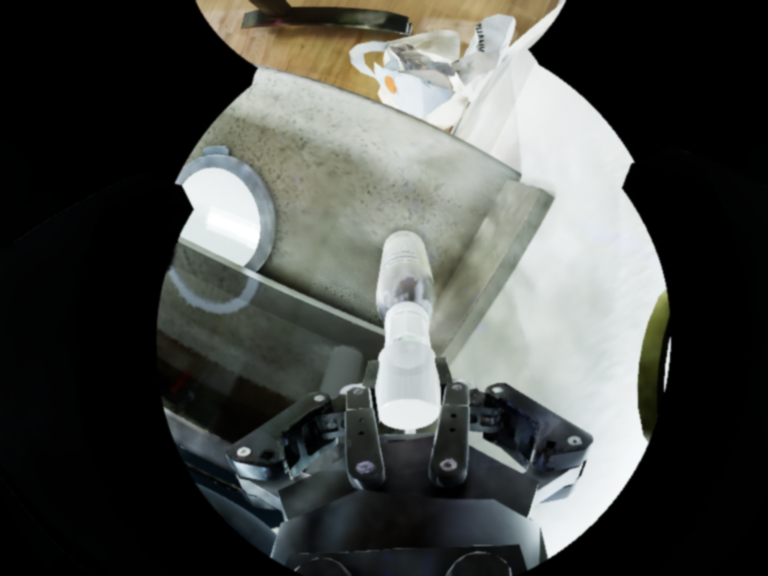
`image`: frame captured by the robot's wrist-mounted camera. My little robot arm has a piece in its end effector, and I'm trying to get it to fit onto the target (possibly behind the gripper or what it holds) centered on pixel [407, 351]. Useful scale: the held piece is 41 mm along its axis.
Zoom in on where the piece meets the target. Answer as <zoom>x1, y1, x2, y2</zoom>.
<zoom>320, 310, 480, 470</zoom>
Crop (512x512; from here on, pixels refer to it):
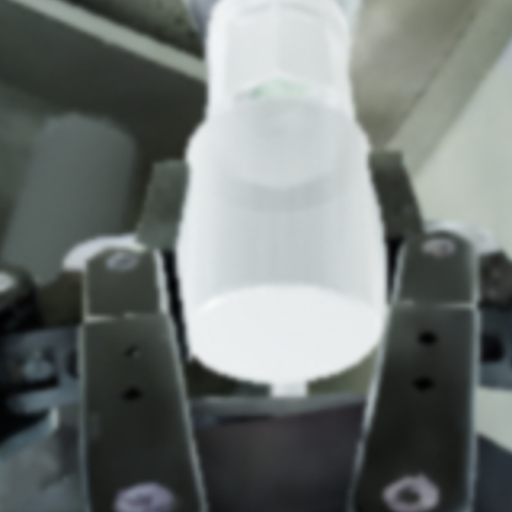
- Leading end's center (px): (278, 160)
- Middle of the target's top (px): (280, 133)
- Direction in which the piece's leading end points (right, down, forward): [0.03, -0.57, 0.82]
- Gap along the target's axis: 6.6 mm
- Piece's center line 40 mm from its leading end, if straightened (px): (281, 310)
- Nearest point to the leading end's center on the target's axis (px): (280, 153)
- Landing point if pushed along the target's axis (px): (277, 139)
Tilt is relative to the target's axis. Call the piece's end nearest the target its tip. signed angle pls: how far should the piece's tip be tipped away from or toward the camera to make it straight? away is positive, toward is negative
+10°
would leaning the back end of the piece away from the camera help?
no
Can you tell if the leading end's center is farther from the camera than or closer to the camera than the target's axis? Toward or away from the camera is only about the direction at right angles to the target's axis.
Farther
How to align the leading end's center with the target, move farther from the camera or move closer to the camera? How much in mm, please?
Closer, 1.6 mm
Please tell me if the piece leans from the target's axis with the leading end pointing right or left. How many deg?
0°
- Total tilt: 10°
